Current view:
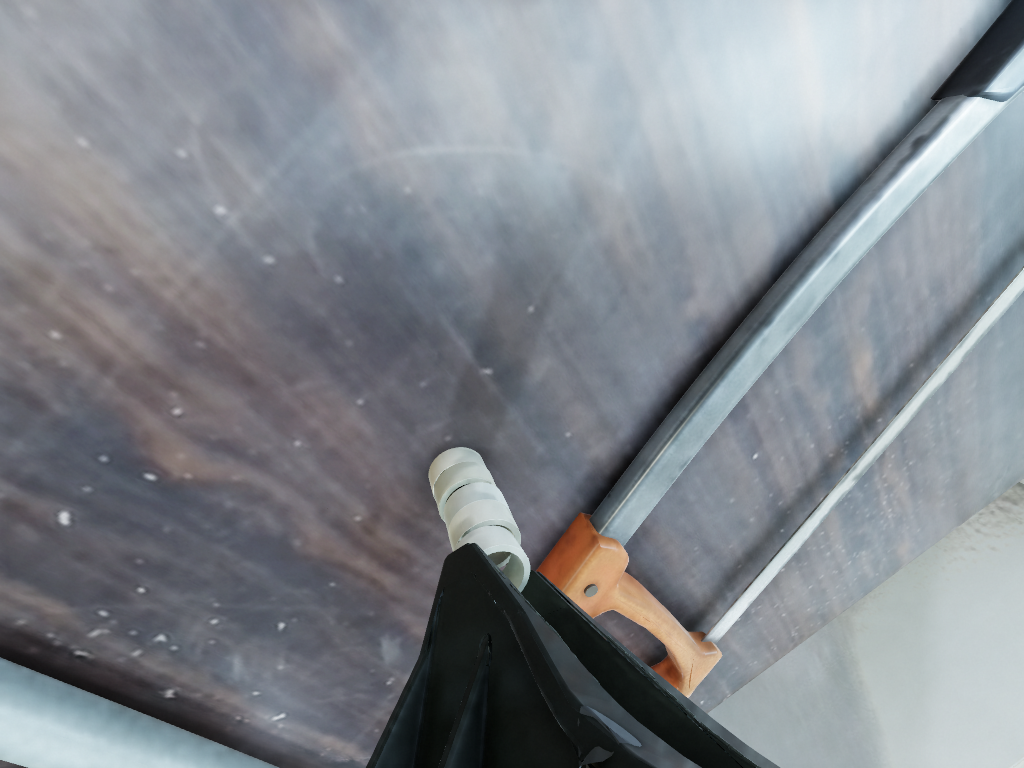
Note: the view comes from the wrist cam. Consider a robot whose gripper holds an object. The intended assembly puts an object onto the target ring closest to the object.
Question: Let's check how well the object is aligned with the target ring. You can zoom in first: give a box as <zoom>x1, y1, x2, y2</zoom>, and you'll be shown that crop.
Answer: <zoom>410, 490, 550, 630</zoom>
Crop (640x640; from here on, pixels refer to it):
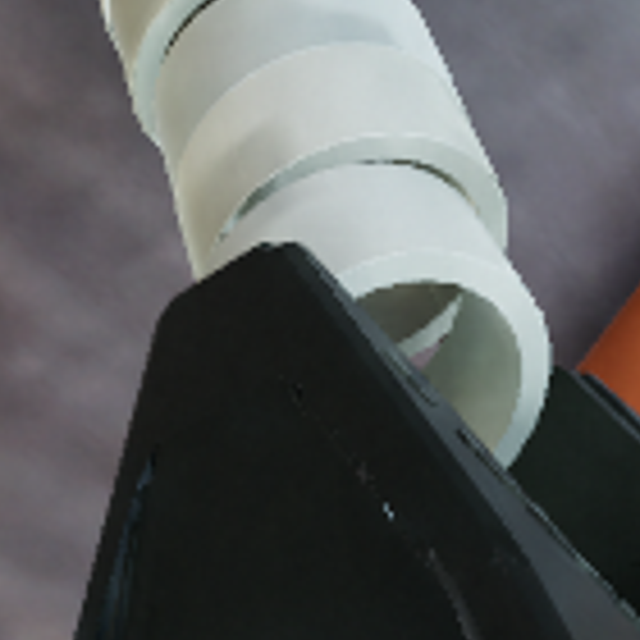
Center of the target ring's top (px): x=359, y=262
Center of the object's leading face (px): x=340, y=305
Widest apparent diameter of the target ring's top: 323 px
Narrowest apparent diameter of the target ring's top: 229 px
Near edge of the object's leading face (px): x=292, y=179
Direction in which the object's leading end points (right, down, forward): [-0.36, -0.27, 0.89]
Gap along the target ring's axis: 3.0 mm
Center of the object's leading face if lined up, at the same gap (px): x=371, y=295
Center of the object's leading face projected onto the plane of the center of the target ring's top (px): x=328, y=272
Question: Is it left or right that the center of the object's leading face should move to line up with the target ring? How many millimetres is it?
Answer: 2.1 mm right
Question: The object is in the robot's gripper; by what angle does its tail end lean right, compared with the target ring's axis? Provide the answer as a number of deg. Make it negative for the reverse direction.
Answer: 5.7
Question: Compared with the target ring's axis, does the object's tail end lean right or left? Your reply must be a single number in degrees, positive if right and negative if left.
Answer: 5.7
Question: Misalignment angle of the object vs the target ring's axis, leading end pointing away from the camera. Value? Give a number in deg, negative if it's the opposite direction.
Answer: 7.3
